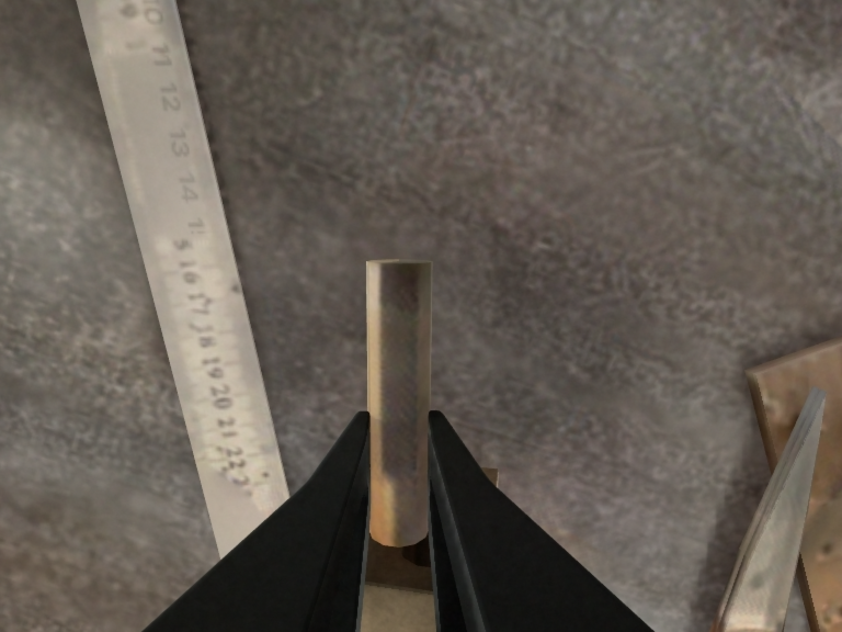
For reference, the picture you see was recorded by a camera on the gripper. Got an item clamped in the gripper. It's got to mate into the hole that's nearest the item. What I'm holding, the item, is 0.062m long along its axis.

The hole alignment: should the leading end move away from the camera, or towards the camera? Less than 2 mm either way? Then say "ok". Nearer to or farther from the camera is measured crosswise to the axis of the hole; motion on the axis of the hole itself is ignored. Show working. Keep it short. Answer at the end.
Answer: Leading end at (399, 528), hole at (433, 545)
Gap along the axis ≈ 5.0 mm
Pushed straight in, it lands at (399, 548)
Its miss has a component of 2.8 px towards the camera
Scale that way ≈ 2.67 px/mm
Offset = 2.8 / 2.67 = 1.0 mm
Final answer: ok
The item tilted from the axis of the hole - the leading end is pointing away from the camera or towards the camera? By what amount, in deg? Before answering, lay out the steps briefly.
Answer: Leading end at (399, 528)
50 mm back along its center line: (398, 317)
If it were straight, that would be at (397, 317)
The difference has a component of 0.2 px away from the camera
At about 0.86 px/mm, that's 0.2 / 0.86 = 0.2 mm
Its tail end leans asin(0.2 / 50) = 0° that way
Final answer: 0 degrees
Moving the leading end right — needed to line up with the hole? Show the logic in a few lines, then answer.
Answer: Leading end at (399, 528), hole at (433, 545)
Gap along the axis ≈ 5.0 mm
Pushed straight in, it lands at (399, 548)
Its miss has a component of 34.5 px left
Scale that way ≈ 4.24 px/mm
Offset = 34.5 / 4.24 = 8.1 mm
Final answer: Yes
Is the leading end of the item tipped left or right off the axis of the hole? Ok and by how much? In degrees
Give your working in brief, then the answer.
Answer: Leading end at (399, 528)
50 mm back along its center line: (398, 317)
If it were straight, that would be at (397, 317)
The difference has a component of 1.1 px right
At about 4.65 px/mm, that's 1.1 / 4.65 = 0.2 mm
Its tail end leans asin(0.2 / 50) = 0° that way
Final answer: 0 degrees
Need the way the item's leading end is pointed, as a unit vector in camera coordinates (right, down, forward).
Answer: [0.00, 0.98, 0.18]
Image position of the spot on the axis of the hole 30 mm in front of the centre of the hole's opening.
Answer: (434, 425)
